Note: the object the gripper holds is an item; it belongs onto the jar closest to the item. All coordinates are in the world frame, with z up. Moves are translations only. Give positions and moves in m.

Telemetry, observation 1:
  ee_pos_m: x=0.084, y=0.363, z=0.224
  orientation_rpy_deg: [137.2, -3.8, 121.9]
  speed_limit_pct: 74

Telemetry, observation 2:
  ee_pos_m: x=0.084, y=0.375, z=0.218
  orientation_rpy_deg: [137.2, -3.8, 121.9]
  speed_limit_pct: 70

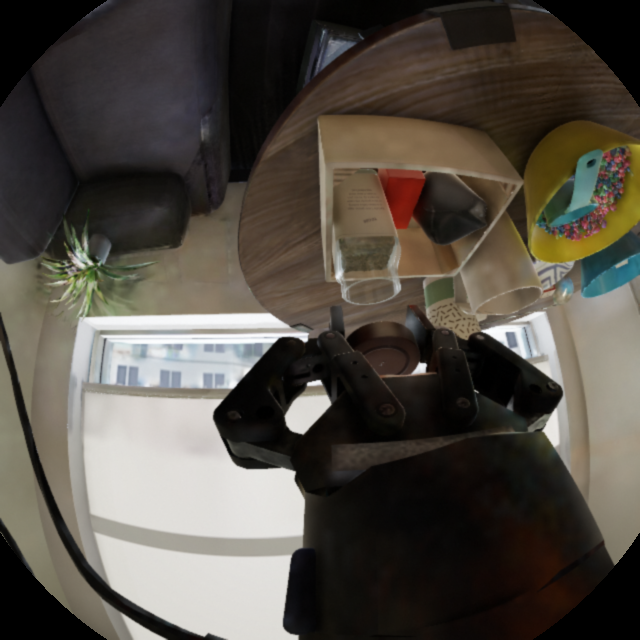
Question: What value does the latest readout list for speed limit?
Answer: 70%
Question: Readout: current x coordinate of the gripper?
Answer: 0.084
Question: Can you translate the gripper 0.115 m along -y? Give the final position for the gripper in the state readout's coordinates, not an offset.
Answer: x=0.084, y=0.260, z=0.218
